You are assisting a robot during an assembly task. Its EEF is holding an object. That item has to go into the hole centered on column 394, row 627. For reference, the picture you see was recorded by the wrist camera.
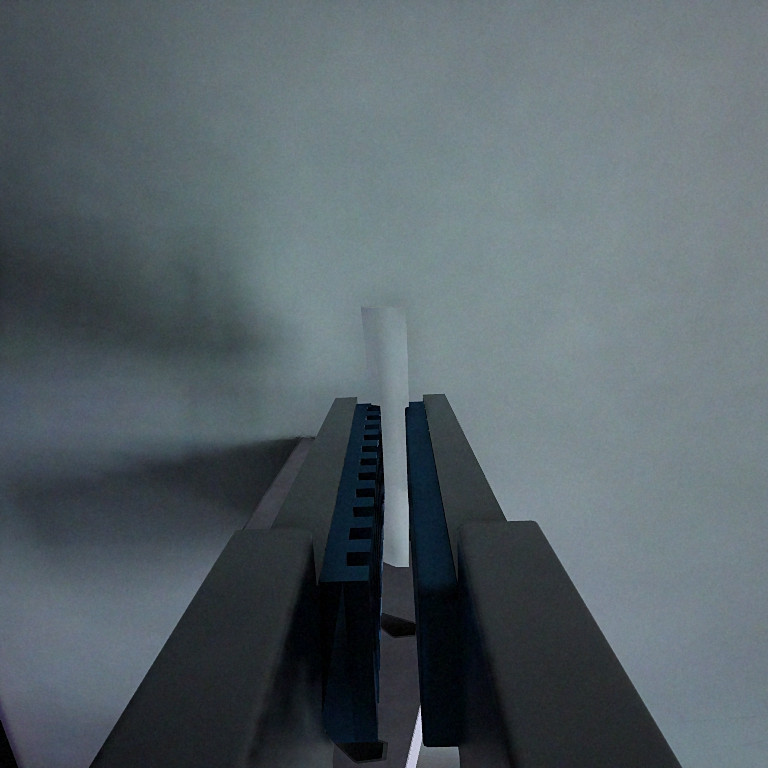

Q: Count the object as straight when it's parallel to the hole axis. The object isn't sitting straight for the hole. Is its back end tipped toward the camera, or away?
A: Away

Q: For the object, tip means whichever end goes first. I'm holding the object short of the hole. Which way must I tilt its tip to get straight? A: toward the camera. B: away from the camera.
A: B

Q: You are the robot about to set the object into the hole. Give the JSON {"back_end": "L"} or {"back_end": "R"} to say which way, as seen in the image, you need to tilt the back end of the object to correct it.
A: {"back_end": "R"}

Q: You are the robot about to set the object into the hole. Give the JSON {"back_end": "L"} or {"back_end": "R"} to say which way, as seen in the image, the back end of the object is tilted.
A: {"back_end": "L"}

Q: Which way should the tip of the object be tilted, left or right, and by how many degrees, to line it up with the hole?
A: Left, 4.8 degrees

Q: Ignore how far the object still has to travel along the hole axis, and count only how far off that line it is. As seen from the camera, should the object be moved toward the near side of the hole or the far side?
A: near

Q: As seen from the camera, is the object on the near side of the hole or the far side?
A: far

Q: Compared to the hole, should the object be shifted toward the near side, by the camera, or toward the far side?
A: Toward the near side, 8 mm.
